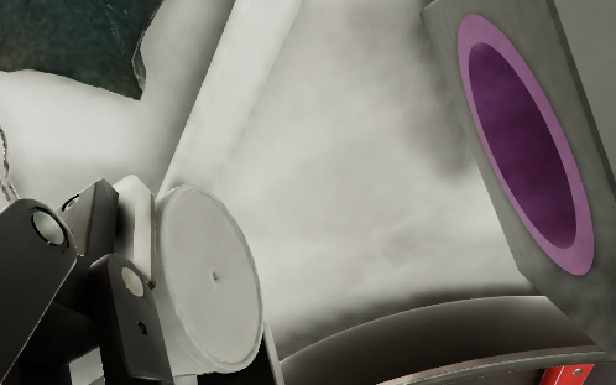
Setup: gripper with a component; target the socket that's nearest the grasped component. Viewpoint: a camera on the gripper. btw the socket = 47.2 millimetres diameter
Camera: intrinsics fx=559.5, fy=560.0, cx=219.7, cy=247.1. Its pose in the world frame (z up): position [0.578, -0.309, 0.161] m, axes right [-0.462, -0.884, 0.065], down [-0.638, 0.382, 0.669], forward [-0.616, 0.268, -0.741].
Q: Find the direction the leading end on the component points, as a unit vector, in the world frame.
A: [0.06, -0.98, 0.20]
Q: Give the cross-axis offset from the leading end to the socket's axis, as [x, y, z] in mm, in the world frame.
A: [-2.8, 0.0, -4.0]
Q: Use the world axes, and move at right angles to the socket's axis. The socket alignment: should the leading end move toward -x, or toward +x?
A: -x
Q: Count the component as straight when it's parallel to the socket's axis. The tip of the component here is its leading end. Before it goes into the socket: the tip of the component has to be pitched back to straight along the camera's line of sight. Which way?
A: Away from the lens
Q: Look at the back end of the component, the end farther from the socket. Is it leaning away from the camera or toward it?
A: Away
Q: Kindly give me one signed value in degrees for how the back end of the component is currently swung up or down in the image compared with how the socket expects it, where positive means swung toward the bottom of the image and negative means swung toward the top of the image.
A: -5°
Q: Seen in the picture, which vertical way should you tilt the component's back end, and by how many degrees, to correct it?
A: Down, 5°
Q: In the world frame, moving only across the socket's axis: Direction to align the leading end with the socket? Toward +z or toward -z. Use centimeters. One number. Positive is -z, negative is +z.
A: 0.4
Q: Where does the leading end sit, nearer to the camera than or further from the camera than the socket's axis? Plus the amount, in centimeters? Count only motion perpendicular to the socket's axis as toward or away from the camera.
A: nearer, 0.5 cm
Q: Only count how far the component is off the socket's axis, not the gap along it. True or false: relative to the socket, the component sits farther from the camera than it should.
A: False
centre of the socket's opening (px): (516, 147)
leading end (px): (219, 274)
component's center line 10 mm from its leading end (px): (185, 285)
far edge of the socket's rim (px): (493, 156)
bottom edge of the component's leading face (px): (249, 365)
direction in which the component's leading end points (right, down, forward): [0.85, -0.28, -0.45]
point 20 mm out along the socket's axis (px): (424, 185)
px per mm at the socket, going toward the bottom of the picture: 4.7
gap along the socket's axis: 7.1 cm
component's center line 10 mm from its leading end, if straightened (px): (183, 289)
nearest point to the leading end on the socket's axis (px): (223, 270)
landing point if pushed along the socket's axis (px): (523, 147)
